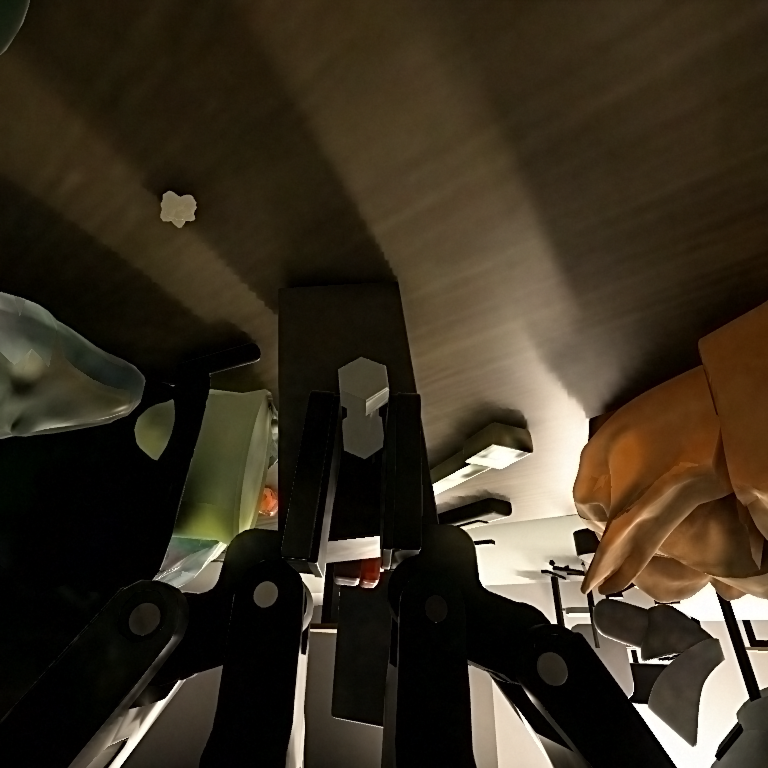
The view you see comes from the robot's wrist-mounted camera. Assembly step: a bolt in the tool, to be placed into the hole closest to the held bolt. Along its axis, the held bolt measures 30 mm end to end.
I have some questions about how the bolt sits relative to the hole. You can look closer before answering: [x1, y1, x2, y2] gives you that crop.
[300, 350, 450, 500]
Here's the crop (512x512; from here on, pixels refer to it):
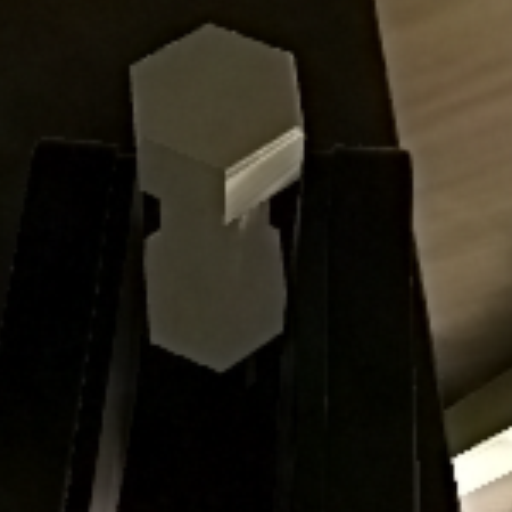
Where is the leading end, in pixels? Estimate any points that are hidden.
(214, 304)
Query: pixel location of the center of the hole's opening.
(181, 348)
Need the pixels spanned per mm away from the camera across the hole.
12.2
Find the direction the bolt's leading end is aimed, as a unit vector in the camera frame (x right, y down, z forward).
[-0.04, 0.54, 0.84]
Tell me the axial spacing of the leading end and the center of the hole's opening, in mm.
1.1 mm
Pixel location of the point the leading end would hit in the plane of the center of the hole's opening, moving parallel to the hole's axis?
(214, 310)
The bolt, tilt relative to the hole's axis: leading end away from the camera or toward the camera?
Toward
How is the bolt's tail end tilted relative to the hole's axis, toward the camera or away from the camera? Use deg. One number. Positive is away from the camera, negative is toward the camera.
2
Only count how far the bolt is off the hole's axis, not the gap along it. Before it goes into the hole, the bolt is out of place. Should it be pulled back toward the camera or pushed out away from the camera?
Pulled back
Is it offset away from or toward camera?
Away
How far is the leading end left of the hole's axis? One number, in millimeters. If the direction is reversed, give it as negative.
-2.6
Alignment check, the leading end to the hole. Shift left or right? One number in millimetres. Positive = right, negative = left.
-2.6
